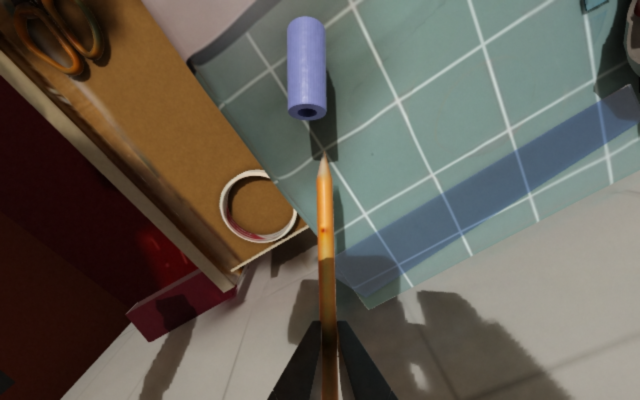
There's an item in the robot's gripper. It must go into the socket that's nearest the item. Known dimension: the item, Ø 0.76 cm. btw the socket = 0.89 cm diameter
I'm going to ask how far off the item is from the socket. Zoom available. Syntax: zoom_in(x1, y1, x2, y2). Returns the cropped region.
zoom_in(250, 70, 390, 210)
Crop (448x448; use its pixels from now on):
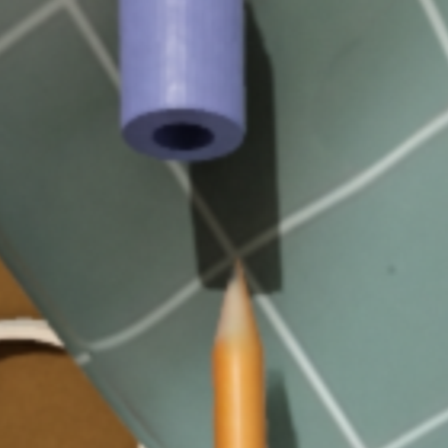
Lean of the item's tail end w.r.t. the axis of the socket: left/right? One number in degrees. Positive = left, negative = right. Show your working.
Leading end at [235, 257]
20 mm back along its center line: [238, 390]
If it were straight, that would be at [237, 391]
The difference has a component of 1.5 px right
At about 6.79 px/mm, that's 1.5 / 6.79 = 0.2 mm
Its tail end leans asin(0.2 / 20) = 1° that way, so its leading end points left
So: -1
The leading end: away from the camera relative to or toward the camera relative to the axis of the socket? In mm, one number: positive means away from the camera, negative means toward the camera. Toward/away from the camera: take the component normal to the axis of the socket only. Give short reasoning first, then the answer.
Leading end at [235, 257], socket at [183, 137]
Gap along the axis ≈ 15.8 mm
Pushed straight in, it lands at [234, 150]
Its miss has a component of 13.3 px away from the camera
Scale that way ≈ 2.93 px/mm
Offset = 13.3 / 2.93 = 4.5 mm
So: 4.5
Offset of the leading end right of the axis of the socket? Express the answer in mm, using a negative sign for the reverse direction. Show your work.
Leading end at [235, 257], socket at [183, 137]
Gap along the axis ≈ 15.8 mm
Pushed straight in, it lands at [234, 150]
Its miss has a component of 51.1 px right
Scale that way ≈ 6.9 px/mm
Offset = 51.1 / 6.9 = 7.4 mm
So: 7.4
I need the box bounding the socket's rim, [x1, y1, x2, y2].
[152, 123, 214, 150]
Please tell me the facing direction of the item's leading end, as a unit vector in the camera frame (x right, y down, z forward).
[-0.02, -1.00, 0.08]
